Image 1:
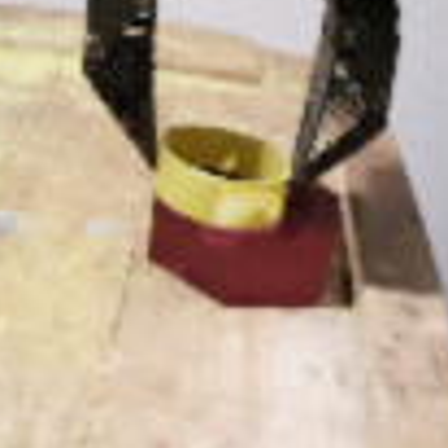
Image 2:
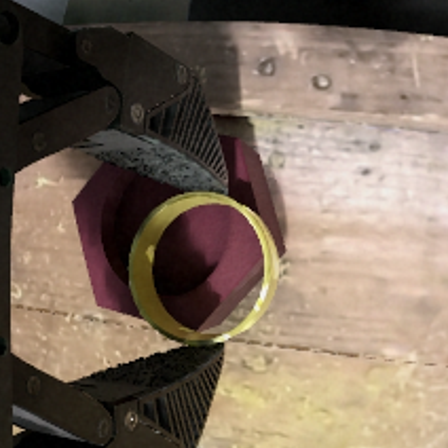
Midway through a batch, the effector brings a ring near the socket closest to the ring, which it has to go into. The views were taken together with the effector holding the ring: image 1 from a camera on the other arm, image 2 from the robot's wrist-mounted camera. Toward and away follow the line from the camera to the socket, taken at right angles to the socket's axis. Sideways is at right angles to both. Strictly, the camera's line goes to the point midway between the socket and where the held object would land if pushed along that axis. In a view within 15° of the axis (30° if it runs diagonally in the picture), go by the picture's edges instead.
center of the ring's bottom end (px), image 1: (217, 196)
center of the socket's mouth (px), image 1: (252, 189)
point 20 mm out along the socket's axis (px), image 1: (259, 148)
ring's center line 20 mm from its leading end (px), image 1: (225, 153)
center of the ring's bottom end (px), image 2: (211, 268)
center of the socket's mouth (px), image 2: (162, 223)
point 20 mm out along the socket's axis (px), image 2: (140, 219)
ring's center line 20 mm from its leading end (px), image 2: (196, 268)
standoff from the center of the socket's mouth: 4.5 mm
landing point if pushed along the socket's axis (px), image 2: (215, 268)
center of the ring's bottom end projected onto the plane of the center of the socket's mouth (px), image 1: (216, 206)
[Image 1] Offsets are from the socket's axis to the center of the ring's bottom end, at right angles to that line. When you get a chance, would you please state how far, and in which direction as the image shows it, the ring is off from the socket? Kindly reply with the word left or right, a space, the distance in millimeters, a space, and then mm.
left 13.5 mm
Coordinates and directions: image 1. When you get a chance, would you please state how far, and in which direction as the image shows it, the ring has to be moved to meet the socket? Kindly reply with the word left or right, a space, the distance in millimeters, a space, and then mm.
right 13.5 mm
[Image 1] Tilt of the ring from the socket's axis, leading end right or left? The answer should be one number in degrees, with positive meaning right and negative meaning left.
-1
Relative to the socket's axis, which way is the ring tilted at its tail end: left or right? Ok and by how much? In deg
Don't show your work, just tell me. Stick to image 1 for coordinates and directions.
right, 1°
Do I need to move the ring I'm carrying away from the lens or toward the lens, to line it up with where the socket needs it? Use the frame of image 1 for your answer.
I need to move it away from the lens.
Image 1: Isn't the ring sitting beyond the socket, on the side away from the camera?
No
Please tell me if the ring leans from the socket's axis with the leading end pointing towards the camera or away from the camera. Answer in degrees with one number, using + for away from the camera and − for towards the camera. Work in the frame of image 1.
+3
